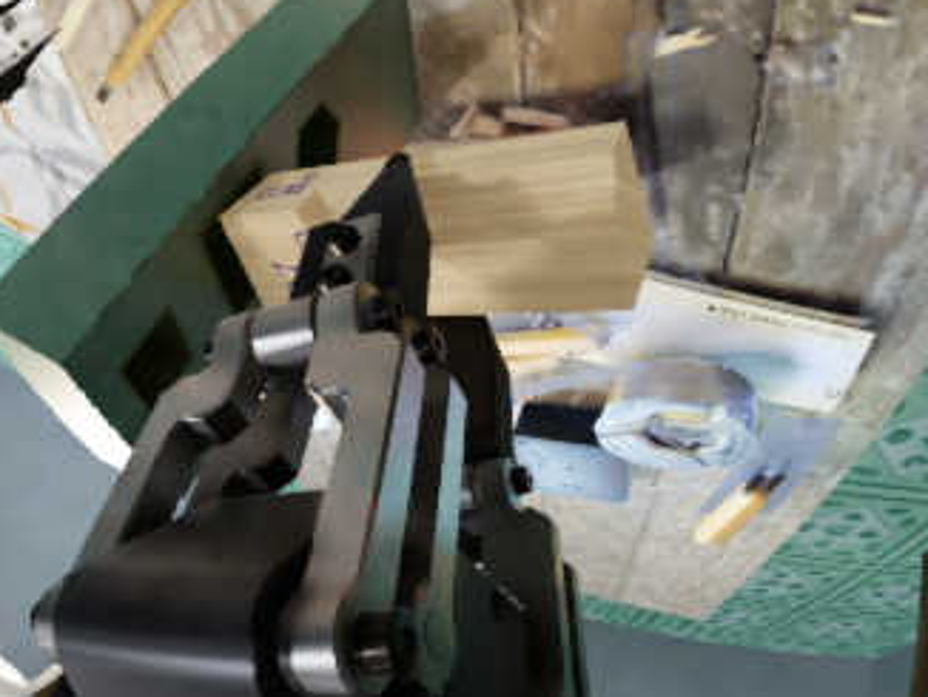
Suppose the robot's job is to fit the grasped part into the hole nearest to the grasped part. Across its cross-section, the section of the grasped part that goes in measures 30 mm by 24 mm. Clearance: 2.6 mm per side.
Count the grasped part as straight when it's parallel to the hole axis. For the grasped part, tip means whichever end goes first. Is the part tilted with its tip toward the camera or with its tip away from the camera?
It's tilted 17° with its tip away from the camera.
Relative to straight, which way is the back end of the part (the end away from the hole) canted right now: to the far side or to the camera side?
Camera side
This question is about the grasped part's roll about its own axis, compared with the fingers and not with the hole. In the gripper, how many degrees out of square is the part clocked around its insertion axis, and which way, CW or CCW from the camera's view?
11° CW
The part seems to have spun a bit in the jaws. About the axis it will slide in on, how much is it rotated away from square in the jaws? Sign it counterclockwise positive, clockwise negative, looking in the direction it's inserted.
-11°
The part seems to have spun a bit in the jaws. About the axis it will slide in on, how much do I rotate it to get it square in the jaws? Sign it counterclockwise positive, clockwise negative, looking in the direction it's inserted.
11°
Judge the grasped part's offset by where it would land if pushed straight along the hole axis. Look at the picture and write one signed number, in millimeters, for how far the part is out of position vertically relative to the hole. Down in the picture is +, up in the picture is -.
-2 mm
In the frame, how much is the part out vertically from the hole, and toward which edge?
2 mm, toward the top edge
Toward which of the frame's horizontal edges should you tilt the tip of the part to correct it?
Toward the top edge
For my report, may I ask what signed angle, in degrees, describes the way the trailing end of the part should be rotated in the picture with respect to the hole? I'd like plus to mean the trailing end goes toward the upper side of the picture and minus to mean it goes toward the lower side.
-13°
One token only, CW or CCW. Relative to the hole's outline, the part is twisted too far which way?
CW
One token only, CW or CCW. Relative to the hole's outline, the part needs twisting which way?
CCW
